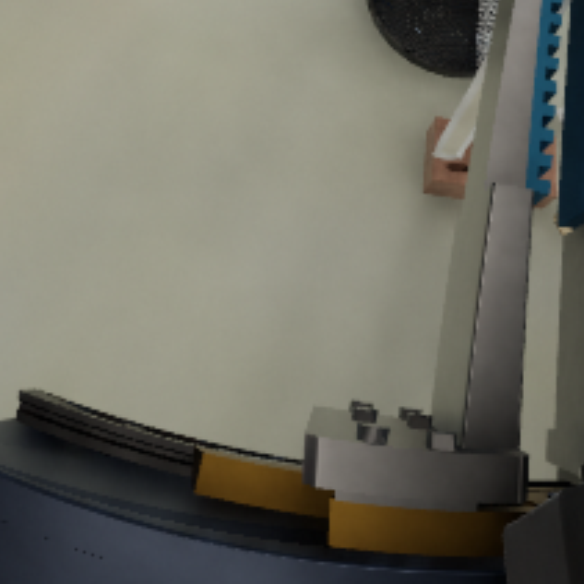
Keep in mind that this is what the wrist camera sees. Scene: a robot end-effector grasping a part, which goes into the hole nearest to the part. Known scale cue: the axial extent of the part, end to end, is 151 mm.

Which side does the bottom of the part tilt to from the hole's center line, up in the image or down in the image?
Up
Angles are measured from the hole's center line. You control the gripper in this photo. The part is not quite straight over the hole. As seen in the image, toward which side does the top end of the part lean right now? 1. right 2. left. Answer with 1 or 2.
2
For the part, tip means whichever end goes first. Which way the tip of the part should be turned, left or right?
It should be turned to the left.
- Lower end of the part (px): (446, 156)
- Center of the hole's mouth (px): (458, 167)
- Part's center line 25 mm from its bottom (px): (459, 136)
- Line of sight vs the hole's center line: 25 degrees
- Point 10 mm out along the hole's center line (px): (465, 158)
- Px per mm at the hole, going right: 2.6
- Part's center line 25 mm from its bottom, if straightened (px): (465, 130)
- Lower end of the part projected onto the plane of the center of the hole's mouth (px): (439, 165)
